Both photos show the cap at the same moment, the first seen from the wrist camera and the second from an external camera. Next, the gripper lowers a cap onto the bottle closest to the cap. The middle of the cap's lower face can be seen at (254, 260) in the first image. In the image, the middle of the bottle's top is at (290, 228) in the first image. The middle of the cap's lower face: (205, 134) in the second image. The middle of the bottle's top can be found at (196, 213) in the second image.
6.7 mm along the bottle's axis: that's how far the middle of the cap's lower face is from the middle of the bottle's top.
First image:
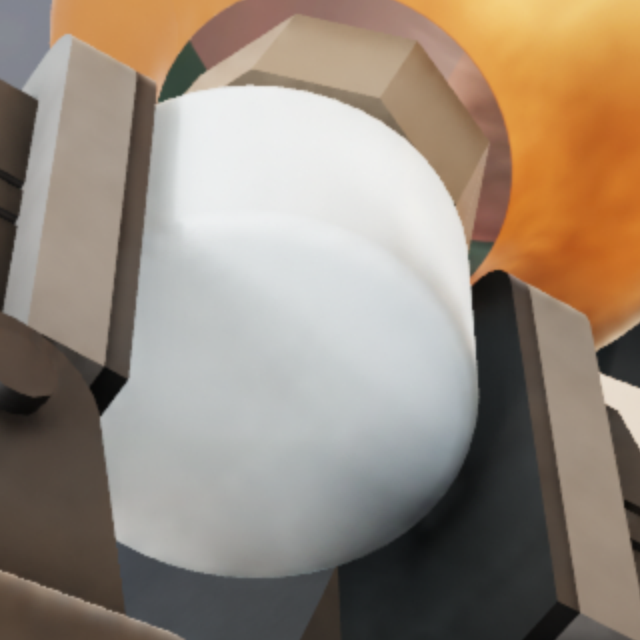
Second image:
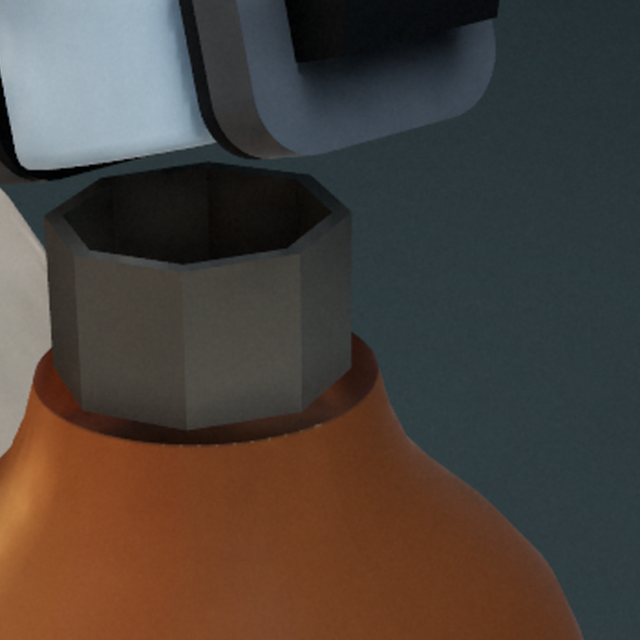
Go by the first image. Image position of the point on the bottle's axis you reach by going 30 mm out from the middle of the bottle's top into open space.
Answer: (172, 405)
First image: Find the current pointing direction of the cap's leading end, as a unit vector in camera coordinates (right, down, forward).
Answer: [0.08, -0.52, 0.85]
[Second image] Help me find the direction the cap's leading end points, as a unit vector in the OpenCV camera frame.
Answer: [0.20, 0.96, 0.19]
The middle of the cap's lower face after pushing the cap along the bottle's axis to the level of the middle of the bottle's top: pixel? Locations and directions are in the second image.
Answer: (207, 214)
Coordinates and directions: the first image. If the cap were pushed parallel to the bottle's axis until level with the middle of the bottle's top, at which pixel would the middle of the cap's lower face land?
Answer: (278, 225)
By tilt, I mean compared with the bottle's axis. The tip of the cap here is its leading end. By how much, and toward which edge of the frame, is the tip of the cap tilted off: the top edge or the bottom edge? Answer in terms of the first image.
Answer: 11° toward the top edge
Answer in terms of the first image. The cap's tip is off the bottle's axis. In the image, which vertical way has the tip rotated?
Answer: Up
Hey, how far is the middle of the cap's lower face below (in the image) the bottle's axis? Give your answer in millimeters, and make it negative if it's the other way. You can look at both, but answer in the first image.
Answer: 0
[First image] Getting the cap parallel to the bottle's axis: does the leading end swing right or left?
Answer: right
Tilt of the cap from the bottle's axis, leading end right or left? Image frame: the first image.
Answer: left
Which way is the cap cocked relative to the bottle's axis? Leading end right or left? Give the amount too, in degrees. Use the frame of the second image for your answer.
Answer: right, 9°
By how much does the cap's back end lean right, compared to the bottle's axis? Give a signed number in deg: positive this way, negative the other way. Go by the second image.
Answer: -9
